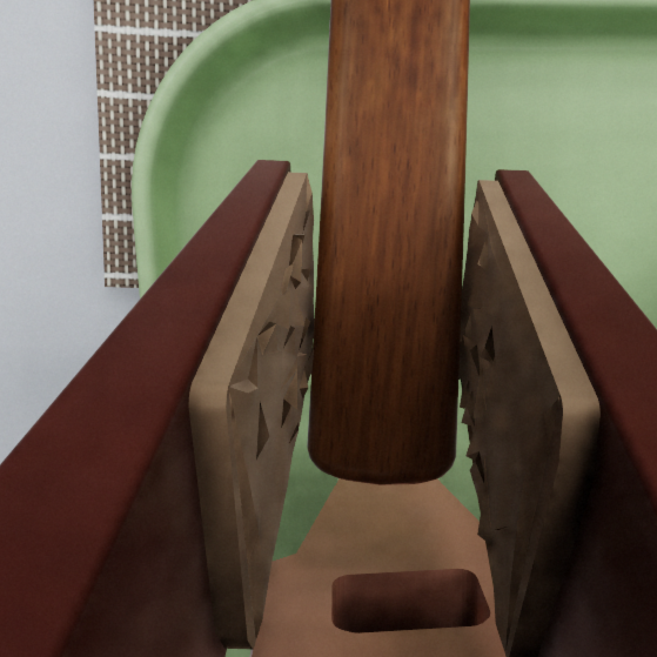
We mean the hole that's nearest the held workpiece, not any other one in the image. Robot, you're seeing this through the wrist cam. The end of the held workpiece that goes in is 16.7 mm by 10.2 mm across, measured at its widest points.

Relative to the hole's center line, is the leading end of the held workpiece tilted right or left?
left
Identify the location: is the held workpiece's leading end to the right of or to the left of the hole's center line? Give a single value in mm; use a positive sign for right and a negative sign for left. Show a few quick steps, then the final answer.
Leading end at (381, 477), hole at (408, 598)
Gap along the axis ≈ 15.6 mm
Pushed straight in, it lands at (384, 599)
Its miss has a component of 24.0 px left
Scale that way ≈ 8.29 px/mm
Offset = 24.0 / 8.29 = 2.9 mm
So: -2.9
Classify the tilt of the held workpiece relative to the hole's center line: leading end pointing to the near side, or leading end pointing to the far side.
near side
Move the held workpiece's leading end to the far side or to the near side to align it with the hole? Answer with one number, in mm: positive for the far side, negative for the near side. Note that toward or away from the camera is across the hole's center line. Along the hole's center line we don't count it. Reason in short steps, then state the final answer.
Leading end at (381, 477), hole at (408, 598)
Gap along the axis ≈ 15.6 mm
Pushed straight in, it lands at (384, 599)
Its miss has a component of 0.6 px to the near side
Scale that way ≈ 4.88 px/mm
Offset = 0.6 / 4.88 = 0.1 mm
So: 0.1
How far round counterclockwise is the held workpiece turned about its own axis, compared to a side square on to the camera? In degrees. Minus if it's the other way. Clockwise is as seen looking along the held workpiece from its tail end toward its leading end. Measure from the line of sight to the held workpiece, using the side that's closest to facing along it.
1
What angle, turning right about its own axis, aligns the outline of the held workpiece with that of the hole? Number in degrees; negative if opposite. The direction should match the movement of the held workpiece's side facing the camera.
4
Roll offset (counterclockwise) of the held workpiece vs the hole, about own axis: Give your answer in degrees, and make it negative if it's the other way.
-4
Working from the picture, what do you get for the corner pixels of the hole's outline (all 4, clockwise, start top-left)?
(332, 575), (473, 567), (495, 624), (331, 634)
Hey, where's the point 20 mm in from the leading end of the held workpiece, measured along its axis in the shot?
(388, 305)
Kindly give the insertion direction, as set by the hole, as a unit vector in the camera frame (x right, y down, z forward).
[0.02, 0.98, 0.17]
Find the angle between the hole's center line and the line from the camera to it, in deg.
57
